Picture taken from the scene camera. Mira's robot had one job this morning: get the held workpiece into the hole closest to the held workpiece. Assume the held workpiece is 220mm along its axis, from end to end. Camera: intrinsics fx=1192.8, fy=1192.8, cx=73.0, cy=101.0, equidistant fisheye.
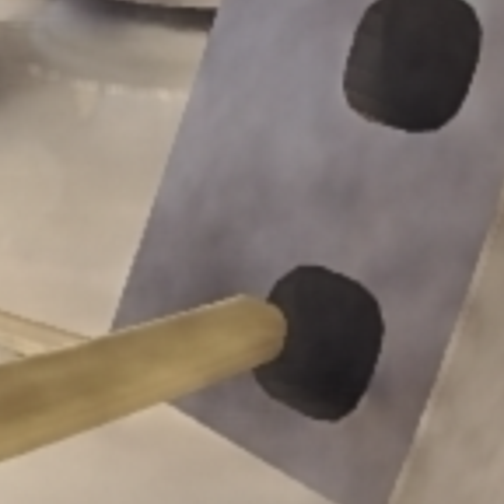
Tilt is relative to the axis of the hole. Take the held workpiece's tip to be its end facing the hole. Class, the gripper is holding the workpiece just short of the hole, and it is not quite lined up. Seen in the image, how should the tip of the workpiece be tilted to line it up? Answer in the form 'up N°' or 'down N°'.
down 15.8°
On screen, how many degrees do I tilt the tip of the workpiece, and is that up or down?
15.8°, down
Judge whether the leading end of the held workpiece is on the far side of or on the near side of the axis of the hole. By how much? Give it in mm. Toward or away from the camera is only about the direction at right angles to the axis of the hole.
Far side, 3.6 mm
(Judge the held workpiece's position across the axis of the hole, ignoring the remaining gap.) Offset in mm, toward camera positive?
-3.6 mm
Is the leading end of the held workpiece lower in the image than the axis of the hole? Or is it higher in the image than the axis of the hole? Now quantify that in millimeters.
Higher, 0.4 mm
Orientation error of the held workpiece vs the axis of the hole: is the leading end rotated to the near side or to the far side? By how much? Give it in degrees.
Far side, 11.3 deg
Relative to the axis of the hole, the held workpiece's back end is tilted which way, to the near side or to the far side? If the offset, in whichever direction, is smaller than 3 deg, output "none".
Near side
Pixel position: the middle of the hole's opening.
[314, 343]
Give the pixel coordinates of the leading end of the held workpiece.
[255, 328]
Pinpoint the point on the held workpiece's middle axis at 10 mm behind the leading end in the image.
[170, 355]
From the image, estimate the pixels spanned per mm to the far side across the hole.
11.1
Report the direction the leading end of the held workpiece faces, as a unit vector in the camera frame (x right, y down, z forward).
[0.66, -0.03, 0.75]
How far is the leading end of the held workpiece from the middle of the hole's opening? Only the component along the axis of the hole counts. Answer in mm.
2.4 mm
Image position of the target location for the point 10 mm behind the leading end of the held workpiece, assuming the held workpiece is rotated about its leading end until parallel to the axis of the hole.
[152, 309]
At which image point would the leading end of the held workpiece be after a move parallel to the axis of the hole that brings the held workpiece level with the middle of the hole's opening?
[277, 331]
